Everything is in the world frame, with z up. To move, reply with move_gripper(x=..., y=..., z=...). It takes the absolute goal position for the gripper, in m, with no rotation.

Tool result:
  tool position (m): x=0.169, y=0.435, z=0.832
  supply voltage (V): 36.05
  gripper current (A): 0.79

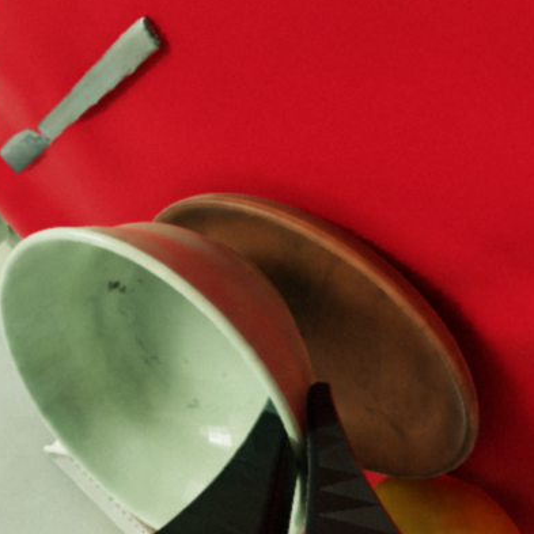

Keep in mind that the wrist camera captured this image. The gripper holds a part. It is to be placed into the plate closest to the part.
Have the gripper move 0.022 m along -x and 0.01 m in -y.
move_gripper(x=0.147, y=0.425, z=0.832)
